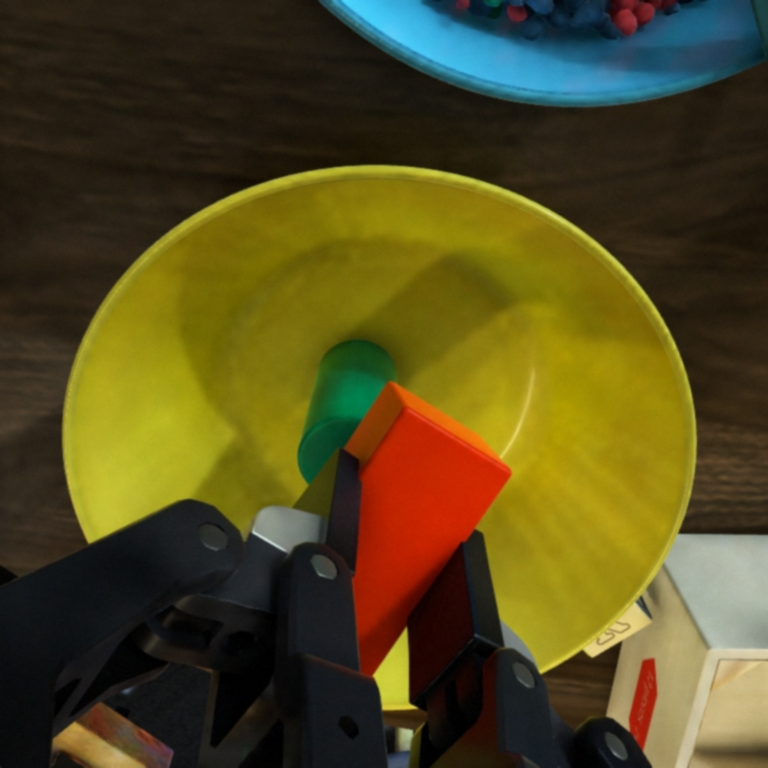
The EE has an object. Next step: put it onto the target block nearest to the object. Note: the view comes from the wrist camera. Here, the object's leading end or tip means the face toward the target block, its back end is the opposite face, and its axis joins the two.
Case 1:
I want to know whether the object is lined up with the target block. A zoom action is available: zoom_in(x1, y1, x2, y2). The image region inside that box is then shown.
zoom_in(250, 380, 570, 700)
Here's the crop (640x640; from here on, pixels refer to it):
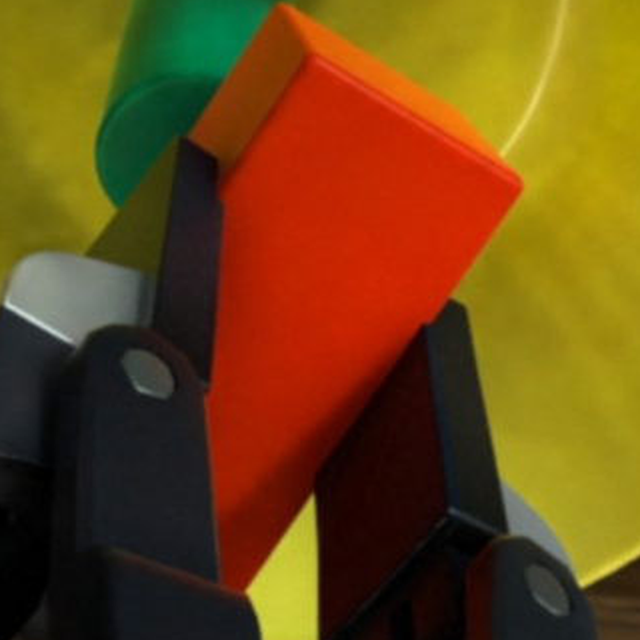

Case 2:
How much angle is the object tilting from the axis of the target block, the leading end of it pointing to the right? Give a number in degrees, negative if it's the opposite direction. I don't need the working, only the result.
-6.6

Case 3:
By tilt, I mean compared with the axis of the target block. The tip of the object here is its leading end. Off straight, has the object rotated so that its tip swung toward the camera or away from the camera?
Away from the camera

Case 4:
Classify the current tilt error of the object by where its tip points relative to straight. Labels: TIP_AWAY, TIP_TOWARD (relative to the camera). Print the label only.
TIP_AWAY

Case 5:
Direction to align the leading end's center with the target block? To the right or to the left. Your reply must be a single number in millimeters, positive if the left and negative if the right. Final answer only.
7.1

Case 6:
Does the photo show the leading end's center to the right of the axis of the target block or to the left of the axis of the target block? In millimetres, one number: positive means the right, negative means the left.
7.1

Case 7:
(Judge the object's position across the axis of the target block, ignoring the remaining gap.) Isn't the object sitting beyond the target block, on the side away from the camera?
Yes

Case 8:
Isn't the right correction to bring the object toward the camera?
Yes
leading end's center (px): (242, 245)
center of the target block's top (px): (195, 162)
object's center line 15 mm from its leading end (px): (256, 293)
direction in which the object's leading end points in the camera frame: [-0.12, -0.21, 0.97]

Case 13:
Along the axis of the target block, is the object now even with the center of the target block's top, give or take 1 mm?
no
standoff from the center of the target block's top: 15.6 mm
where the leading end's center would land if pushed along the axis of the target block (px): (245, 180)
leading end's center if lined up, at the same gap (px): (189, 226)
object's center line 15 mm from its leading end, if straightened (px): (239, 318)
